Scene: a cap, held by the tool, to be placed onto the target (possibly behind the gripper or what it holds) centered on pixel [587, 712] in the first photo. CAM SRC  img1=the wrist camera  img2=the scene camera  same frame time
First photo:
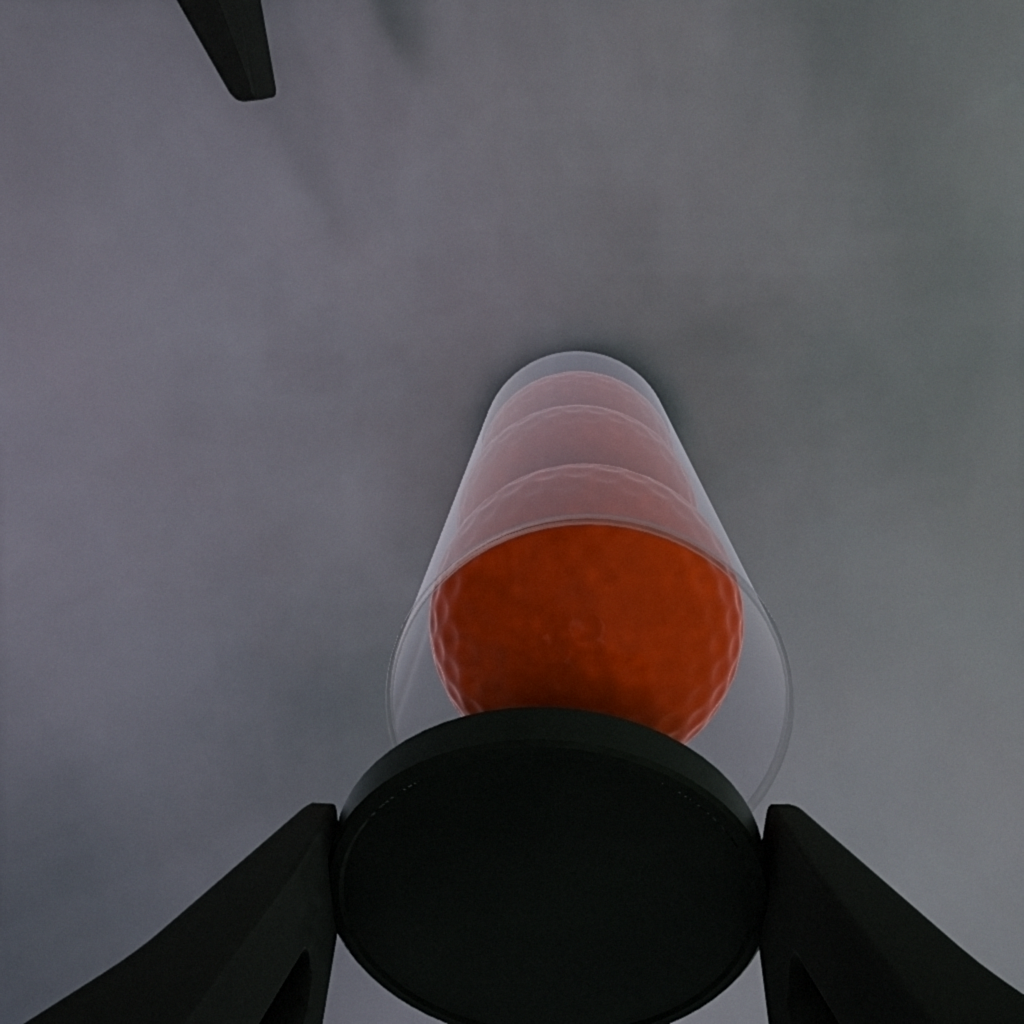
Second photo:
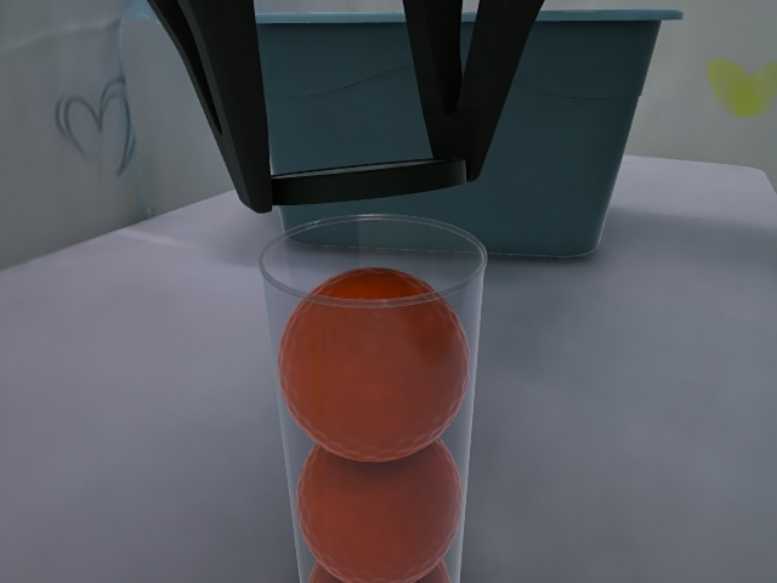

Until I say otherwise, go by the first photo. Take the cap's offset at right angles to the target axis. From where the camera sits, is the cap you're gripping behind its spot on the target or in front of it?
Behind

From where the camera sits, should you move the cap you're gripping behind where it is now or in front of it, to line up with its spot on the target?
In front

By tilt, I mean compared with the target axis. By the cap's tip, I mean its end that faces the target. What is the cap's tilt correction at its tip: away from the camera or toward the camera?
The tip needs 13° away from the camera.

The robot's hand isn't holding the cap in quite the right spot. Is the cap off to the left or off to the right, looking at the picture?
It's off to the left.

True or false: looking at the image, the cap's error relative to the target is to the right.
False

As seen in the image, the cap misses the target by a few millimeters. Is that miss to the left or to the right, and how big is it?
To the left, 5 mm
